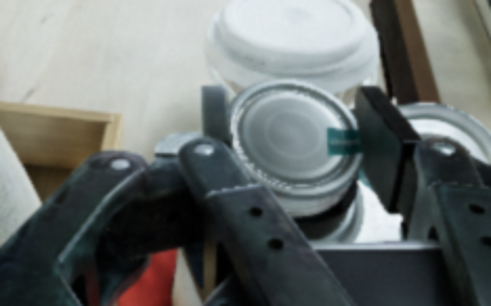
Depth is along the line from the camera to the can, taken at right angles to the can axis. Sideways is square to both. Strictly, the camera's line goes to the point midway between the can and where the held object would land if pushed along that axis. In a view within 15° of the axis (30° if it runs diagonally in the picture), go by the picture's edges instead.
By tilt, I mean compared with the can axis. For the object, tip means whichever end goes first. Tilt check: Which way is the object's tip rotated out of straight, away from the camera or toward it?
The tip is rotated 4° away from the camera.
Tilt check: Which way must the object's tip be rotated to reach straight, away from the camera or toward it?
The tip must be rotated 4° toward the camera.
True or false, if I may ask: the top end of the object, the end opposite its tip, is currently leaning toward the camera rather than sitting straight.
True
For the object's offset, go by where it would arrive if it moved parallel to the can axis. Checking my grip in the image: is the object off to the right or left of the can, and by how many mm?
Left, 5.5 mm
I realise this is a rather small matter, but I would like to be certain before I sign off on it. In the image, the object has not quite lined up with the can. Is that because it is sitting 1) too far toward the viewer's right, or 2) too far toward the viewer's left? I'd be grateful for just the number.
2
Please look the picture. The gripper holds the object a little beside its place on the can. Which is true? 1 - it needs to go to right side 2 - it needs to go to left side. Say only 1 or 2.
1
